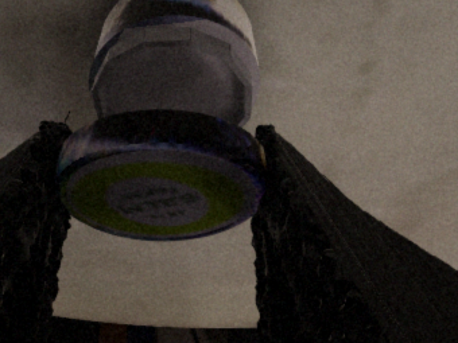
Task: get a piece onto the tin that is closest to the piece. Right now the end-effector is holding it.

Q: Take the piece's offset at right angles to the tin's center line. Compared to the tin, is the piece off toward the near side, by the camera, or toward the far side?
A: Toward the far side, 3 mm.

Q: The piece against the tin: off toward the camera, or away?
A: away

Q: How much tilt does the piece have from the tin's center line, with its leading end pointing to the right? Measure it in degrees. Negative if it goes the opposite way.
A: -1.3

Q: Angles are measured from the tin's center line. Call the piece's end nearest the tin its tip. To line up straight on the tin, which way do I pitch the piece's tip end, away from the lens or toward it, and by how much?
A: Away from the lens, 8.6°

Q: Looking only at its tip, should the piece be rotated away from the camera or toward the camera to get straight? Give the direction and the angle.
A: Away from the camera, 8.6°
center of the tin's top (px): (172, 105)
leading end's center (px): (160, 172)
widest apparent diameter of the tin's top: 160 px
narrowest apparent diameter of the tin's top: 117 px
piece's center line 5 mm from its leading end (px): (159, 194)
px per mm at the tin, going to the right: 4.6
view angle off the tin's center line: 42.7 deg
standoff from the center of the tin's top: 17 mm
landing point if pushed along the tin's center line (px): (164, 113)
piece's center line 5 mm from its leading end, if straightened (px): (158, 192)
